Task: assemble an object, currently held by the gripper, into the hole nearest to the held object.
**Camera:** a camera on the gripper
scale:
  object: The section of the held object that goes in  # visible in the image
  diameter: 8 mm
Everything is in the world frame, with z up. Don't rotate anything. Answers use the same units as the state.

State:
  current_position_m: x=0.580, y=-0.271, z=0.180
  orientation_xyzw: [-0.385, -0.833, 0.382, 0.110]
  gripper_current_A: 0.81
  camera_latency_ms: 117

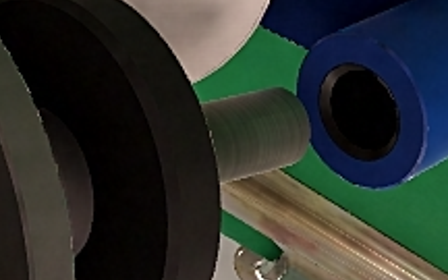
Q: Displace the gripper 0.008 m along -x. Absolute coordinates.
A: x=0.572, y=-0.271, z=0.180
